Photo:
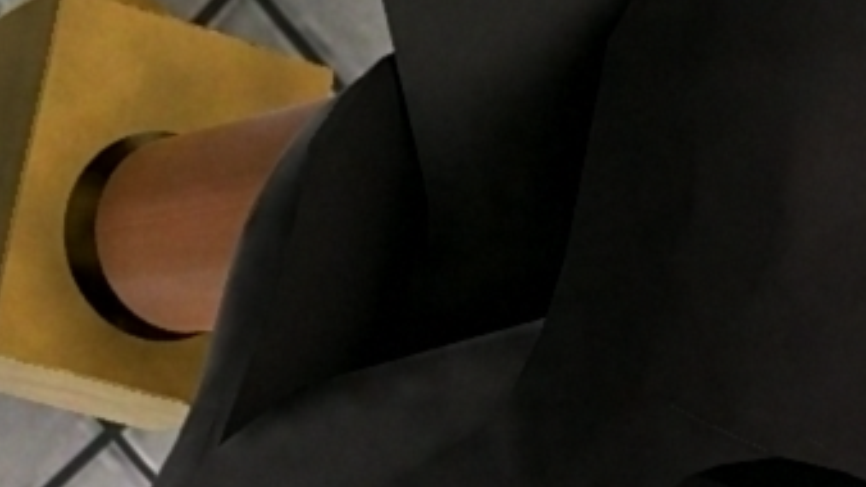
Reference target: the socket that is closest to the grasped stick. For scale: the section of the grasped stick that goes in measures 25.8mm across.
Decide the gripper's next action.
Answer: Tilt the grasped stick's back end 2° toward the viewer, pivoting on its leading end. Move the grasped stick 1 mm toward the viewer. Then push it straight in.
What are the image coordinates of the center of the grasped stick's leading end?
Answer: [182, 234]
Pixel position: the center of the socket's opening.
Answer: [161, 235]
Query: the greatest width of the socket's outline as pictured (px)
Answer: 212 px
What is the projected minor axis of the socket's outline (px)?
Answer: 191 px
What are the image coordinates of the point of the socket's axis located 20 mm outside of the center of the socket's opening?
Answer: [226, 221]
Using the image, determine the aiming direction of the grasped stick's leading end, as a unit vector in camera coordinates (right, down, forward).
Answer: [-0.41, 0.11, 0.90]
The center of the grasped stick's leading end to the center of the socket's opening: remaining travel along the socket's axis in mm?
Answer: 3 mm
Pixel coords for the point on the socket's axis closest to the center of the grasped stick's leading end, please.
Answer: [171, 233]
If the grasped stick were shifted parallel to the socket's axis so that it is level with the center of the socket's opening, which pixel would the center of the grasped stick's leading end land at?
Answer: [172, 236]
